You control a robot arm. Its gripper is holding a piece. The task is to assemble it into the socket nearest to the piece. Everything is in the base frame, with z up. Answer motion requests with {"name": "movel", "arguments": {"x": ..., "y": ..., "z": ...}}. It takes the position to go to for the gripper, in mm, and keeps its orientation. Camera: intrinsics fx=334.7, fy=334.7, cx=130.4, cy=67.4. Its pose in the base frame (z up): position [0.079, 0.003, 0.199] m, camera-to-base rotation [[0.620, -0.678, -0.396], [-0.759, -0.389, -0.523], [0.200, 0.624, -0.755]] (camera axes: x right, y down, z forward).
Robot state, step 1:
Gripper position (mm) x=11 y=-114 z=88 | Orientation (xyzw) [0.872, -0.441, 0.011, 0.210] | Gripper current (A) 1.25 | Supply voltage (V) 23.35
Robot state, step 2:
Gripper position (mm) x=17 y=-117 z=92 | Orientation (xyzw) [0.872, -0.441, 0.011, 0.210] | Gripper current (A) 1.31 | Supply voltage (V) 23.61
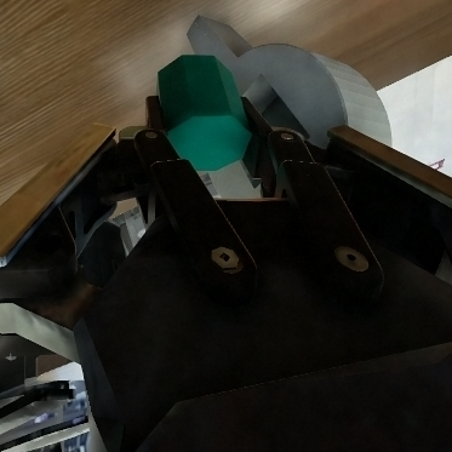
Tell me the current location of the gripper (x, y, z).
x=17 y=-117 z=92

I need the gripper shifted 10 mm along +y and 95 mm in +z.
{"name": "movel", "arguments": {"x": 17, "y": -107, "z": 187}}
